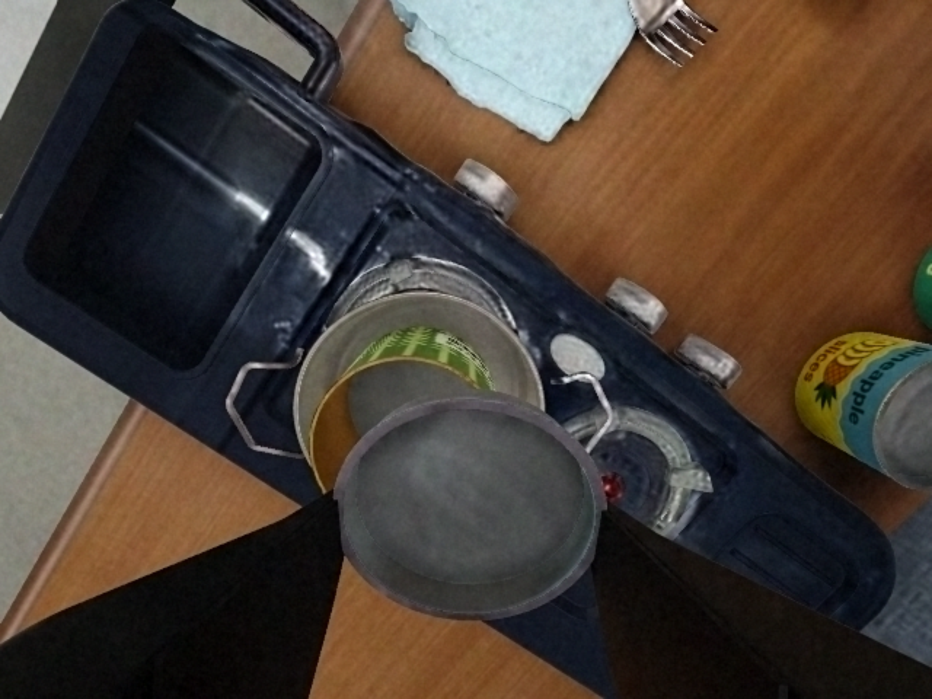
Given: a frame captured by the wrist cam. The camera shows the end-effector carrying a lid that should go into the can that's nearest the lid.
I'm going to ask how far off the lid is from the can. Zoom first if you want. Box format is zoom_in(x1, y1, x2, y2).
zoom_in(310, 189, 820, 699)
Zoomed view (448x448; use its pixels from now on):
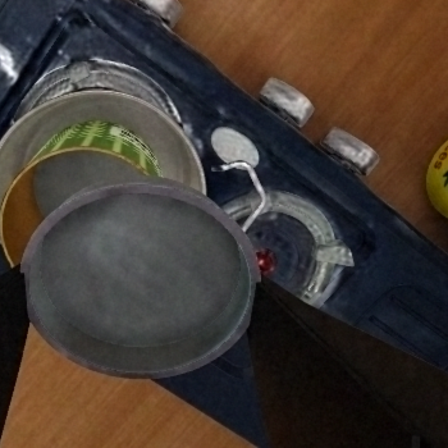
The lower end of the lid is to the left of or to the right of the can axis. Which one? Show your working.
Leading end at x=139, y=265, can at x=85, y=230
Gap along the axis ≈ 30.3 mm
Pushed straight in, it lands at x=139, y=222
Its miss has a component of 51.9 px right
Scale that way ≈ 2.77 px/mm
Offset = 51.9 / 2.77 = 18.7 mm
Answer: right
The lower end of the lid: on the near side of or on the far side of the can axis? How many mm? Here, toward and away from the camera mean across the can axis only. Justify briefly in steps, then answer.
Leading end at x=139, y=265, can at x=85, y=230
Gap along the axis ≈ 30.3 mm
Pushed straight in, it lands at x=139, y=222
Its miss has a component of 15.3 px to the near side
Scale that way ≈ 2.58 px/mm
Offset = 15.3 / 2.58 = 5.9 mm
Answer: near side, 5.9 mm
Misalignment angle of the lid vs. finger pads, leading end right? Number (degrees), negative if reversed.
0
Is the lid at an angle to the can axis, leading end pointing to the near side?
yes
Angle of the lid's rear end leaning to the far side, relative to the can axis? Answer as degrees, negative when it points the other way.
8
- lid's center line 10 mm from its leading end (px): x=139, y=290
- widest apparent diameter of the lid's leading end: 204 px
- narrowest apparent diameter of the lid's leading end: 168 px
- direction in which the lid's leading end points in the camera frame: [0.02, -0.36, 0.93]
